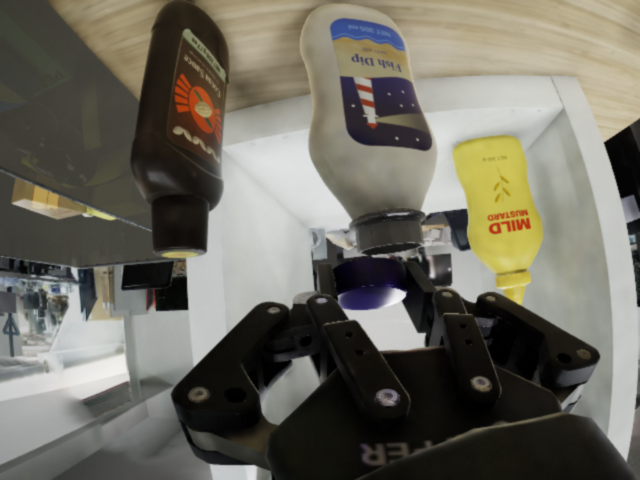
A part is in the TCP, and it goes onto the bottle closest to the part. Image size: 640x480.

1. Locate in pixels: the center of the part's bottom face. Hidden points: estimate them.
(367, 273)

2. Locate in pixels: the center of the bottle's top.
(391, 249)

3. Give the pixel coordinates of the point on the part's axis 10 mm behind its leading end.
(368, 291)

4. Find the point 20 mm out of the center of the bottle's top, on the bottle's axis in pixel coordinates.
(395, 288)

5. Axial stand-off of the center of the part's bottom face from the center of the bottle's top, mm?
10.5 mm

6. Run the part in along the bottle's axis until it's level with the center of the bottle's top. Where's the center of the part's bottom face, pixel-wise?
(364, 254)

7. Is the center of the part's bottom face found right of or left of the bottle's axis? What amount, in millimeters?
Left, 13.9 mm

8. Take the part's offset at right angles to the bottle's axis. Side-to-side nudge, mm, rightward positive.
13.9 mm

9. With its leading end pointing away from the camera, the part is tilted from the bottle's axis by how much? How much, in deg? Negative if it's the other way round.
19

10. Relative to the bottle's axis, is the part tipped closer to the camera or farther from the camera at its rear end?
Closer

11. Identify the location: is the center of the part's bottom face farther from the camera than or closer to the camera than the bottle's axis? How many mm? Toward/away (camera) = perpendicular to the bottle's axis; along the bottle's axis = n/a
Unclear from this view: probably between 1.0 mm farther and 17.0 mm farther. A closer look or another angle would help.

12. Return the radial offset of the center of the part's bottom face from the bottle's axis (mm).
14.7 mm
